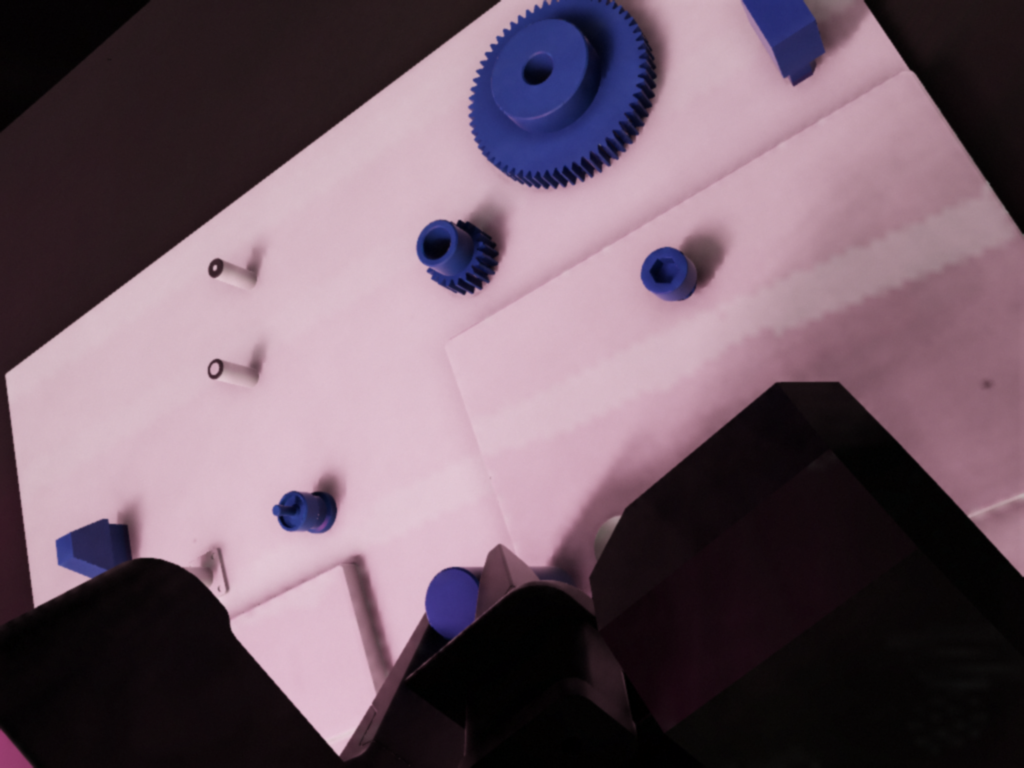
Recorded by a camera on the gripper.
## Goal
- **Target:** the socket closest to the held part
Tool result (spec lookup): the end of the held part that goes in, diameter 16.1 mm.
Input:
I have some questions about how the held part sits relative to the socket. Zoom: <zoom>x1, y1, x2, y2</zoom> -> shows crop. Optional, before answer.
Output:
<zoom>380, 418, 730, 768</zoom>
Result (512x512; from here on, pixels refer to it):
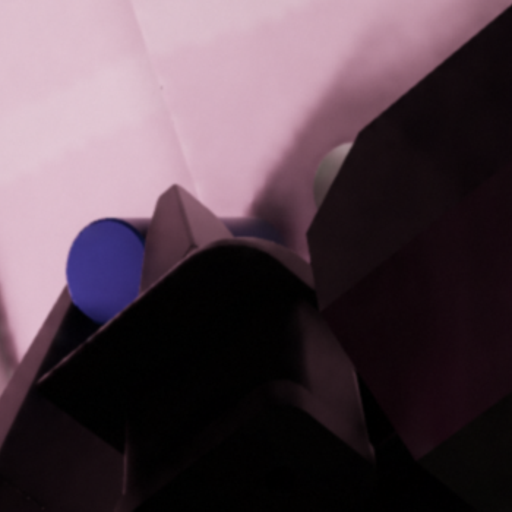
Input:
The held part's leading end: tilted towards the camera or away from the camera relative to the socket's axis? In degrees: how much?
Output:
towards, 1°
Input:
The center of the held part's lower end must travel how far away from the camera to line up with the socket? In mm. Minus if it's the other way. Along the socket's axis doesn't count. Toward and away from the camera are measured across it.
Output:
-20.0
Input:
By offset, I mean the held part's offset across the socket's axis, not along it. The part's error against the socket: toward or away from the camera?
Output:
Away
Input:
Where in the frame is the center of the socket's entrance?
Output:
[356, 189]
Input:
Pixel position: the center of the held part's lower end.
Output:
[252, 260]
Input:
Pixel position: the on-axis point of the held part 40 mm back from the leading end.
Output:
[138, 268]
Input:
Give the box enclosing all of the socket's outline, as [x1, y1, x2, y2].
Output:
[313, 142, 400, 236]
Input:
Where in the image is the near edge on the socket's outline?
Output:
[400, 187]
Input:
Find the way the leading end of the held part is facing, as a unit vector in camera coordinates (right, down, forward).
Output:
[0.49, 0.18, 0.85]
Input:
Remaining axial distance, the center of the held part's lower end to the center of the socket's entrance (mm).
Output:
3.6 mm
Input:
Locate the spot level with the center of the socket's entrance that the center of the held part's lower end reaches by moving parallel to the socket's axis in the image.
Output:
[260, 260]
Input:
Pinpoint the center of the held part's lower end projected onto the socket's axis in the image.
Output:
[349, 188]
